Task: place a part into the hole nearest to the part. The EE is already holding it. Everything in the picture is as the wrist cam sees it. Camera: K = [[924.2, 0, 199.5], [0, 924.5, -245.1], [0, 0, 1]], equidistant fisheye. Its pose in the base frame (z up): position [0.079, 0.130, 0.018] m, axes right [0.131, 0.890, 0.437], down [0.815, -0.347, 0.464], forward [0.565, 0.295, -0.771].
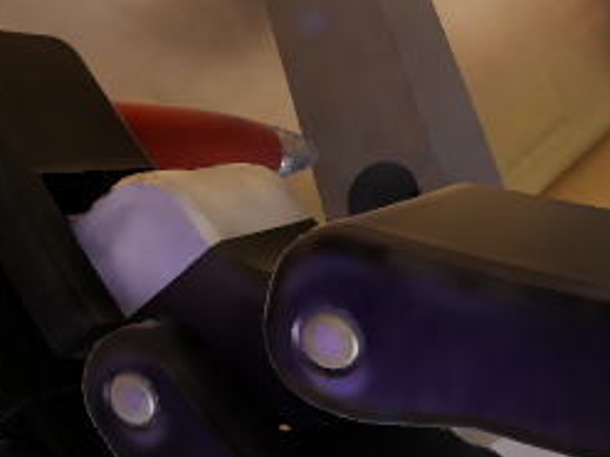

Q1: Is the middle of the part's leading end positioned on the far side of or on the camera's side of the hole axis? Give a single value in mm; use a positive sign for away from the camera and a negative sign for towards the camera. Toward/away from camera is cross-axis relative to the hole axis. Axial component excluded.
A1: 2.2
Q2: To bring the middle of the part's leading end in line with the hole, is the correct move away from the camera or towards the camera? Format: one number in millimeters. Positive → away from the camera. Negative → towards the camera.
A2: -2.2
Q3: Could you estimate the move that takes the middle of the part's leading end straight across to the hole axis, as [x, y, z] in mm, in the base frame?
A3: [1.0, -1.6, 3.7]
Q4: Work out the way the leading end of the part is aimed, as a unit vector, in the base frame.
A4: [0.77, 0.63, -0.11]
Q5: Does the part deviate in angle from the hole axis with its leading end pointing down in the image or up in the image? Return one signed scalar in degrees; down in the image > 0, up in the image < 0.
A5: -10
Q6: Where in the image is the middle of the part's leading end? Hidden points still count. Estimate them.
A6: (309, 154)
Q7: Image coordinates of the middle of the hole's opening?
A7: (382, 199)
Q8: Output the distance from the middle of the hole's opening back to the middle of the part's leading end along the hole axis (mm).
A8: 27.8
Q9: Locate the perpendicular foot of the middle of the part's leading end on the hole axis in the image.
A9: (312, 177)
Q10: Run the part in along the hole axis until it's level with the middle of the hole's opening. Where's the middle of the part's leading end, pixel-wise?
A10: (379, 179)
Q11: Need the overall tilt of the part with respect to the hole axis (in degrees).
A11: 10
